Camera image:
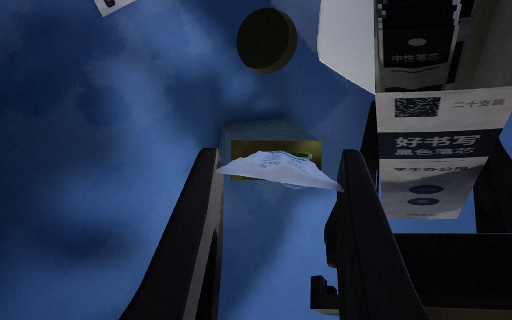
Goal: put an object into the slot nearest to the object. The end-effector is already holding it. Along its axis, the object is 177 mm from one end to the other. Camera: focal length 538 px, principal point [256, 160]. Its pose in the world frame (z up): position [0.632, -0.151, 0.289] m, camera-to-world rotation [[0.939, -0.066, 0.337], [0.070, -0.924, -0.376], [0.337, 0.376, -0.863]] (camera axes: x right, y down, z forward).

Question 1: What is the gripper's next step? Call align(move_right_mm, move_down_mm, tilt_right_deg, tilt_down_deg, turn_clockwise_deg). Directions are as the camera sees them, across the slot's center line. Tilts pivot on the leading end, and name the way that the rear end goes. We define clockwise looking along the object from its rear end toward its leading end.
align(0.6, 0.4, 1, 0, 0)

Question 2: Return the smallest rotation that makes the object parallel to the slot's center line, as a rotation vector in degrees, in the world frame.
[0, 1, 0]

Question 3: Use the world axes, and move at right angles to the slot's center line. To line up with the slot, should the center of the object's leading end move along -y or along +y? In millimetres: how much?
0.3 mm -y

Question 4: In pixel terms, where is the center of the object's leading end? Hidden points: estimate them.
[284, 154]

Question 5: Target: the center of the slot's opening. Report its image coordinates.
[284, 154]

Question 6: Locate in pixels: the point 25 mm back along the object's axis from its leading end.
[283, 156]

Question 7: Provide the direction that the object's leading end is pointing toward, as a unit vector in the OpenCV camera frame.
[0.06, -0.04, 1.00]

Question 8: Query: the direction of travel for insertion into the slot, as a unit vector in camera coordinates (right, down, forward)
[0.04, -0.03, 1.00]

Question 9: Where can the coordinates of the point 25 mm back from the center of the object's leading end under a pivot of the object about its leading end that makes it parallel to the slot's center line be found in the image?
[284, 156]

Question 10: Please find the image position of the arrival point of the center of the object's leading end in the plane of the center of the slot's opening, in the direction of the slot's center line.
[283, 153]
